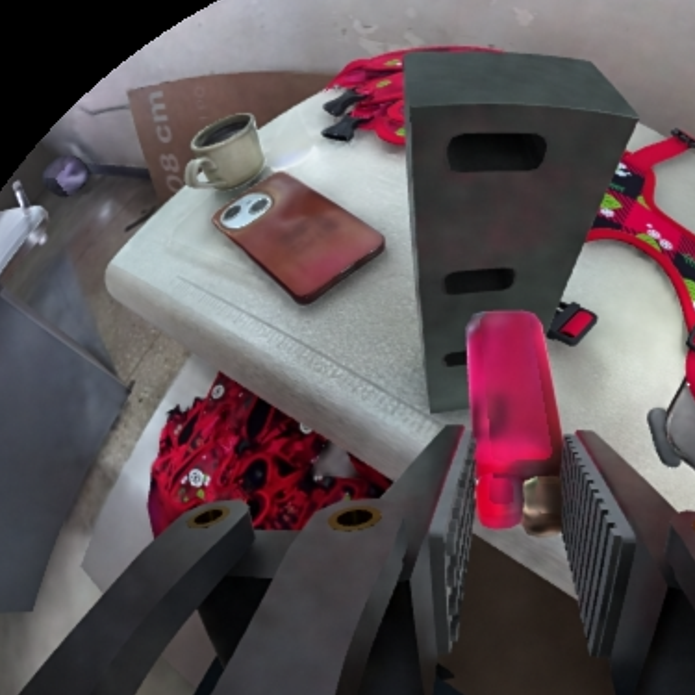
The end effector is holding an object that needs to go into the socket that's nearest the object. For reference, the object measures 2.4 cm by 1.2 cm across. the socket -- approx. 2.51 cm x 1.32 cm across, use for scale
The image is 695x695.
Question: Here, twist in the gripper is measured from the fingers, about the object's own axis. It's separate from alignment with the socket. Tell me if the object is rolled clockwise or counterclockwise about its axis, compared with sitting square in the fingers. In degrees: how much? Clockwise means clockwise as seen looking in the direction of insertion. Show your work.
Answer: Across its leading end, its midline runs from (471, 320) to (532, 319)
Square in the fingers, that would run from (471, 321) to (532, 319)
So it's rolled about 1° clockwise
=> 1° clockwise

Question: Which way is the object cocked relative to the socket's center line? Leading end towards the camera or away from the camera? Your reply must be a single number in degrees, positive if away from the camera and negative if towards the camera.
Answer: 14

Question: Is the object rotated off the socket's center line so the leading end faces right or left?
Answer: Right

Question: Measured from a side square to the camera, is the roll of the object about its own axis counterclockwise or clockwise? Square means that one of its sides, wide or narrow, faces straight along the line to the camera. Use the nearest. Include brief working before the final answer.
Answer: Across its leading end, its midline runs from (471, 320) to (532, 319)
Square to the camera, that would run from (472, 323) to (532, 316)
So it's rolled about 8° clockwise
=> Clockwise
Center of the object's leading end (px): (502, 319)
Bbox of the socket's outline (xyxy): [443, 267, 515, 294]
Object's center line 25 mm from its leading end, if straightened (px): (517, 384)
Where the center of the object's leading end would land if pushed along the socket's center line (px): (491, 273)
